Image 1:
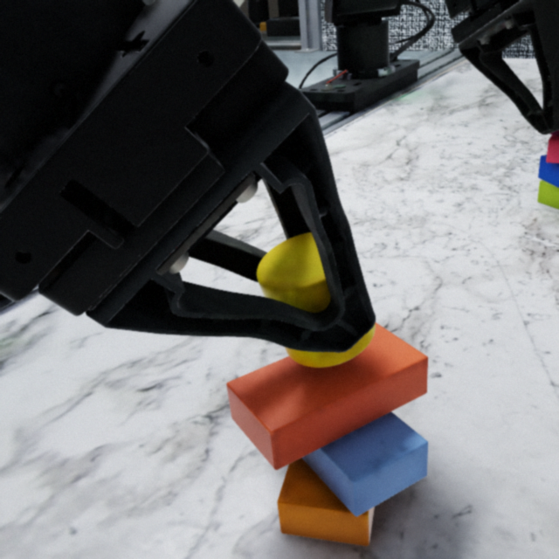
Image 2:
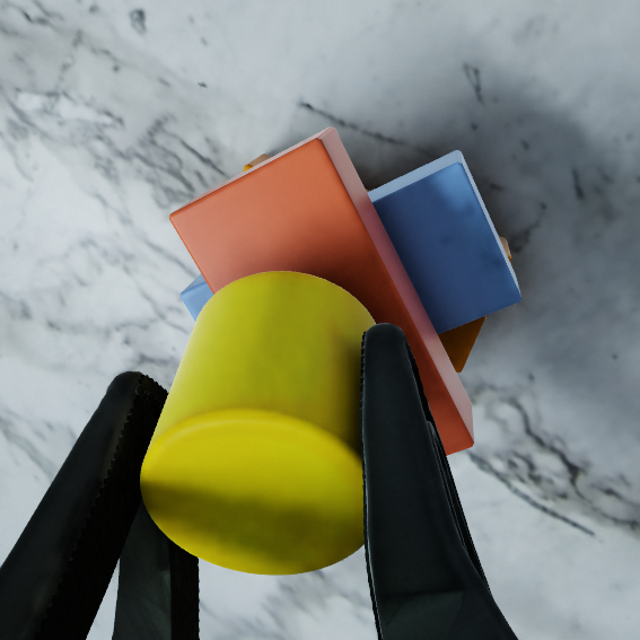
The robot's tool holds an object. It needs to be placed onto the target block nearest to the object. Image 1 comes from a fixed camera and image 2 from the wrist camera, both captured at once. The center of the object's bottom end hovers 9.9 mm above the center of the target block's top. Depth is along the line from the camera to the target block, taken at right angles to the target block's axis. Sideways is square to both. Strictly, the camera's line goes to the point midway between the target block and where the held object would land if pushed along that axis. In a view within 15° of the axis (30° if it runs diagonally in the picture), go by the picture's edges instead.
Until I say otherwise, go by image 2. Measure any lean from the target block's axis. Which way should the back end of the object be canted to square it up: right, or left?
It should be canted left.

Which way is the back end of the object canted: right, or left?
It's canted right.

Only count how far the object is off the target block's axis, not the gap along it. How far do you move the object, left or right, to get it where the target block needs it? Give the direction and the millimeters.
5 mm right

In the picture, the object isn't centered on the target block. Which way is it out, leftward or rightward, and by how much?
Leftward, 5 mm

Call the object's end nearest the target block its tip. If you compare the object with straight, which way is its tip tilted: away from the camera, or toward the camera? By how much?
Toward the camera, 10 degrees

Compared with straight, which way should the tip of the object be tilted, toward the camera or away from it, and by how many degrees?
Away from the camera, 10°

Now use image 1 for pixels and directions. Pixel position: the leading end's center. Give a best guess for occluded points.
[330, 335]

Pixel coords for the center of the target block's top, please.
[328, 369]

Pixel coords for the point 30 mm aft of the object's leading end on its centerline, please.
[304, 260]

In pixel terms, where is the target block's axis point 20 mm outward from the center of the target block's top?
[324, 316]

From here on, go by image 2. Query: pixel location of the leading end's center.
[288, 348]

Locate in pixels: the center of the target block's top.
[325, 335]

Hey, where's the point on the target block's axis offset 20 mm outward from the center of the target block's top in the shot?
[303, 391]

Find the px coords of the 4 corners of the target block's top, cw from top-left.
[164, 216], [319, 135], [477, 447], [331, 497]

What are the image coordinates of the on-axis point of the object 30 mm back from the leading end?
[261, 499]

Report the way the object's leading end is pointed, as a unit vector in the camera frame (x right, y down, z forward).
[0.05, -0.57, 0.82]

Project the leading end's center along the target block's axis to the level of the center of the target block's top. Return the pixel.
[300, 324]

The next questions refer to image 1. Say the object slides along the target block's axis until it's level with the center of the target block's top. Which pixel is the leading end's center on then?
[331, 360]
